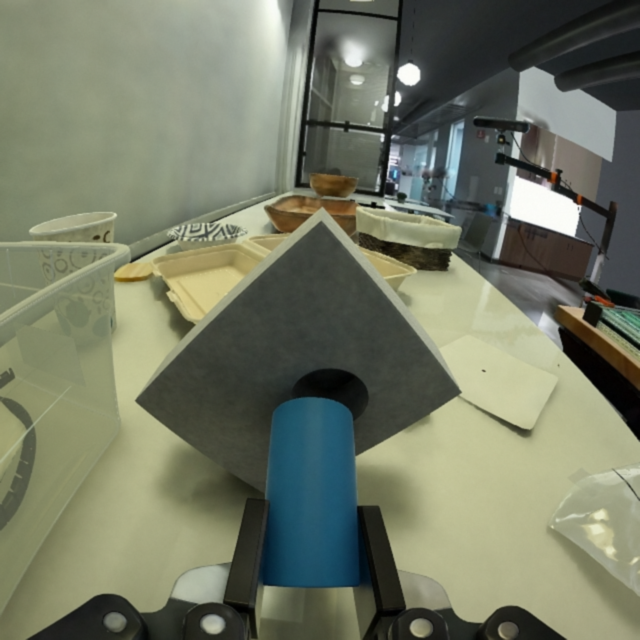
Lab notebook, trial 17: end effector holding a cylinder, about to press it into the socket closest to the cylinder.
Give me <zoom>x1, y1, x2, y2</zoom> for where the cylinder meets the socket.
<zoom>240, 260, 570, 590</zoom>
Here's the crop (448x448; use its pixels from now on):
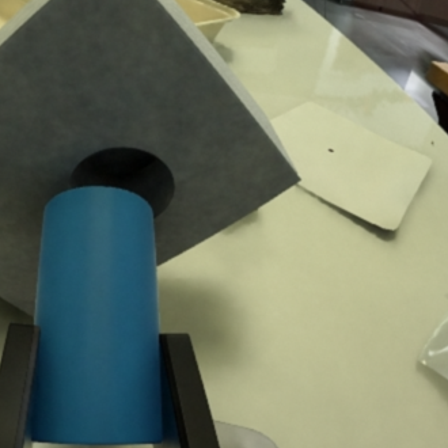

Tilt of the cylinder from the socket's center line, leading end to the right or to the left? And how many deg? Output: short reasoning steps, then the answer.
Leading end at (98, 215)
50 mm back along its center line: (96, 406)
If it were straight, that would be at (90, 390)
The difference has a component of 4.9 px to the right
At about 5.01 px/mm, that's 4.9 / 5.01 = 1.0 mm
Its tail end leans asin(1.0 / 50) = 1° that way, so its leading end points to the left
Final answer: left, 1°

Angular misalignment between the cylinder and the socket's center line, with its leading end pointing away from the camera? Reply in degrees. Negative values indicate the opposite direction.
-16

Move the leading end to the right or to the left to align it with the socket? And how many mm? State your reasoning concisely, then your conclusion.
Leading end at (98, 215), socket at (121, 190)
Gap along the axis ≈ 9.6 mm
Pushed straight in, it lands at (99, 191)
Its miss has a component of 22.1 px to the left
Scale that way ≈ 3.55 px/mm
Offset = 22.1 / 3.55 = 6.2 mm
Final answer: right, 6.2 mm
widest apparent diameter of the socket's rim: 106 px
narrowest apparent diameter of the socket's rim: 80 px
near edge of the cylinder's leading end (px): (97, 184)
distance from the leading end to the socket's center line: 6.3 mm
